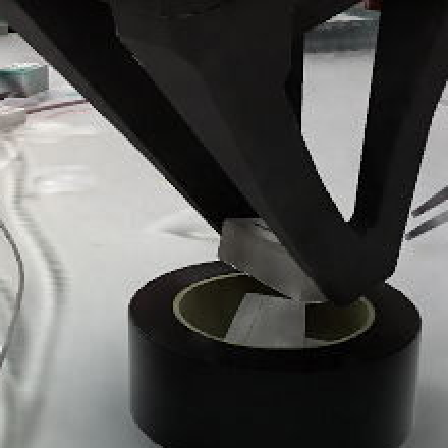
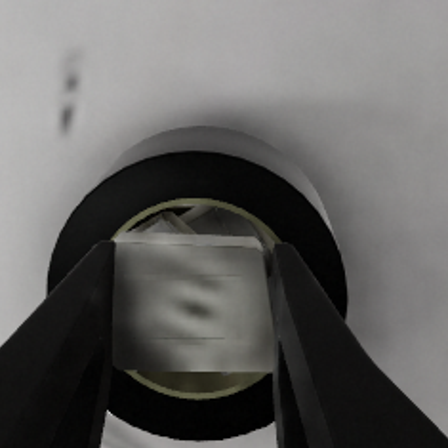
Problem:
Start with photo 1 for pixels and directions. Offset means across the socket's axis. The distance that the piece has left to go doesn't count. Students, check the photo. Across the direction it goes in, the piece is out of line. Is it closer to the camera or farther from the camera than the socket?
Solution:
Farther

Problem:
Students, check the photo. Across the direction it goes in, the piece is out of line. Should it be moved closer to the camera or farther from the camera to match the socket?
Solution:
Closer

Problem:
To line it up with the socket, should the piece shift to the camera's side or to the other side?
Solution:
the camera's side

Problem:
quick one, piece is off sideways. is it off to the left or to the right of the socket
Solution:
to the right

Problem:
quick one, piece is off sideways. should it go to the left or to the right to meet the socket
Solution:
to the left

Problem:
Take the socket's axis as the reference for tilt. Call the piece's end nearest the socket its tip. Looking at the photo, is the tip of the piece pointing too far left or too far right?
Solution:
It's pointing too far left.

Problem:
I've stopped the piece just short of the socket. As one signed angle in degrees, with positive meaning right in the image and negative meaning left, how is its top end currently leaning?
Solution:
10°

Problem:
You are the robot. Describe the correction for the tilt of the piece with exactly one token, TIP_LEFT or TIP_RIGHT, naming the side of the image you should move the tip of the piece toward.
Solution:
TIP_RIGHT

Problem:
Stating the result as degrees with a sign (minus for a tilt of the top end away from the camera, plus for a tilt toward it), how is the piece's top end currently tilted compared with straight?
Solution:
-6°

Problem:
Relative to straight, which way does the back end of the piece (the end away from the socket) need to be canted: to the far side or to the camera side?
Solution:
Camera side
